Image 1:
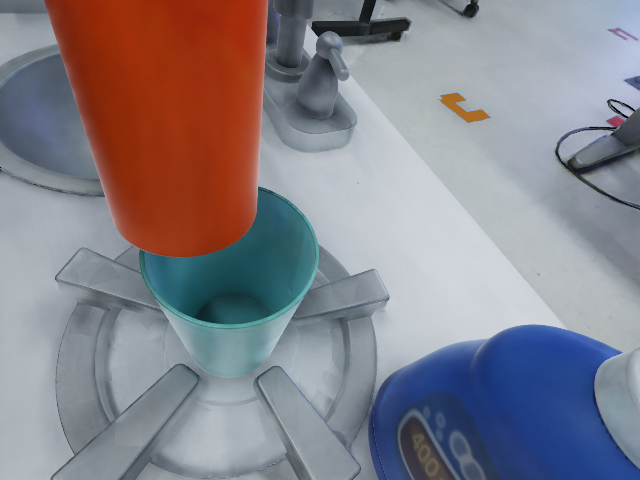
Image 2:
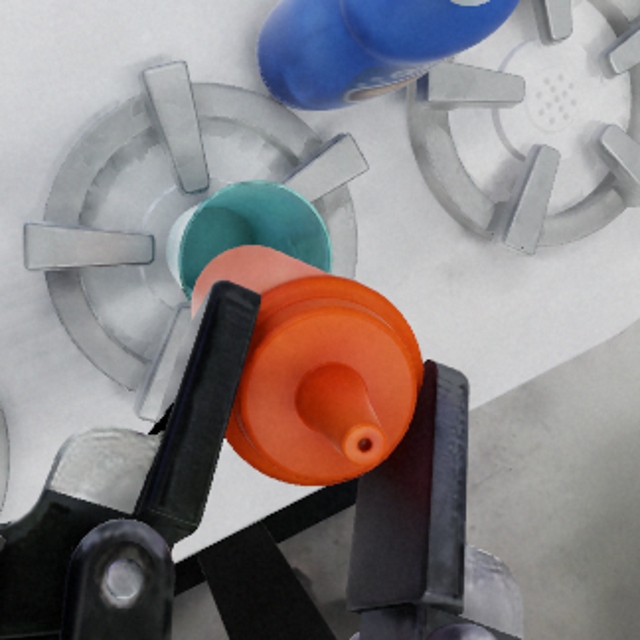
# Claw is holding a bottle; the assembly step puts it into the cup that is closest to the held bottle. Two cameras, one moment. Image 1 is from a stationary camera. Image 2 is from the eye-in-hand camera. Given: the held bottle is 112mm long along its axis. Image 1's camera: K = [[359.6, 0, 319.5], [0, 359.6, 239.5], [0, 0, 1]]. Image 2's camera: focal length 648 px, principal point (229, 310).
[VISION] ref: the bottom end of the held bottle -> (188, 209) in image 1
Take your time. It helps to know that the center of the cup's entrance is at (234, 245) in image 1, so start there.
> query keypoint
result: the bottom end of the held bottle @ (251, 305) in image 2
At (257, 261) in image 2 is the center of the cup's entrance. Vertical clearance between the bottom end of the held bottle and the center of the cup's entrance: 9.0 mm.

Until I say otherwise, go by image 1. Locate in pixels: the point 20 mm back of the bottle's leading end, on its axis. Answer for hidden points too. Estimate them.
(180, 141)

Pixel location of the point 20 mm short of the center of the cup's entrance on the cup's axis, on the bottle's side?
(235, 197)

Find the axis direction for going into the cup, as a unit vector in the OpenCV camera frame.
[-0.20, 0.58, 0.79]

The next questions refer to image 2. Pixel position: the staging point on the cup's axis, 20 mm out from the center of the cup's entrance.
(278, 266)

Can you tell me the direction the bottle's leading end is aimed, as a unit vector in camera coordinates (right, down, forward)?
[-0.10, -0.16, 0.98]

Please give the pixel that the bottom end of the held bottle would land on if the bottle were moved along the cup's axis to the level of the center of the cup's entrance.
(243, 301)

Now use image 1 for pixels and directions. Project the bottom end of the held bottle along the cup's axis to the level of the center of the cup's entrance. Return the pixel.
(191, 229)

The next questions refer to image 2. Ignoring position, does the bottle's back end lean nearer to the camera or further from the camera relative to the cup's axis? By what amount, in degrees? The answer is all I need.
nearer, 7°

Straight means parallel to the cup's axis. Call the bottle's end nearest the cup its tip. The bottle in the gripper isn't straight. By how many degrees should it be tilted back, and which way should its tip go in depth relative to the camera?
7°, tip toward the camera

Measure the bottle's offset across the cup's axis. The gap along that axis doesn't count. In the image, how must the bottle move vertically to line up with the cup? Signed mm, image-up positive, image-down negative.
+12.9 mm

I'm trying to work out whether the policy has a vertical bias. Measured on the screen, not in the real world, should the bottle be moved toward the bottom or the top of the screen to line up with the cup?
Top

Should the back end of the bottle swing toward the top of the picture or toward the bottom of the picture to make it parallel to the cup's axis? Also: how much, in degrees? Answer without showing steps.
up, 4°

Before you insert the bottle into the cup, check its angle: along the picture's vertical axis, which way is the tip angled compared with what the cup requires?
Up
